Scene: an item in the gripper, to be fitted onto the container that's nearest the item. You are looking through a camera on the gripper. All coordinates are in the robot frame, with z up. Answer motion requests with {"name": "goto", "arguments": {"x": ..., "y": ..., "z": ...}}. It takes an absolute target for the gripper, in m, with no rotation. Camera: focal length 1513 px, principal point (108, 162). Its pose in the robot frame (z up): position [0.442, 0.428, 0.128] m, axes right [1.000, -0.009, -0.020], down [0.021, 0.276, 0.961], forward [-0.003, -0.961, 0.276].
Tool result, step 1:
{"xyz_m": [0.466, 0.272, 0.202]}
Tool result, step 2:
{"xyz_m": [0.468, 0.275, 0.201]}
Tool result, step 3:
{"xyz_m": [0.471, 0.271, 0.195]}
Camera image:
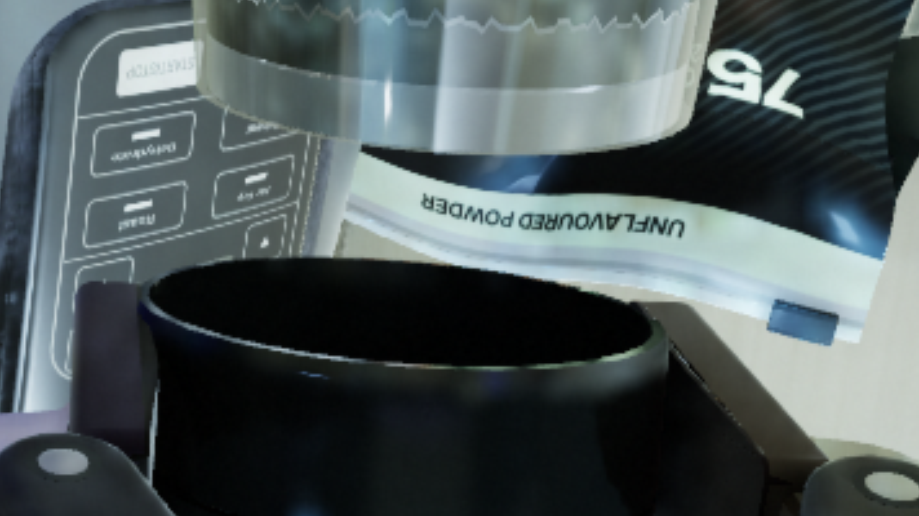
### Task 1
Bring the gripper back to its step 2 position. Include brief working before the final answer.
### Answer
Now at [0.471, 0.271, 0.195]
Move by [-0.003, 0.004, 0.006]
x: 0.471 - 0.003 = 0.468
y: 0.271 + 0.004 = 0.275
z: 0.195 + 0.006 = 0.201
Answer: {"name": "goto", "arguments": {"x": 0.468, "y": 0.275, "z": 0.201}}
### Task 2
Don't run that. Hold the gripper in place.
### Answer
{"name": "goto", "arguments": {"x": 0.471, "y": 0.271, "z": 0.195}}
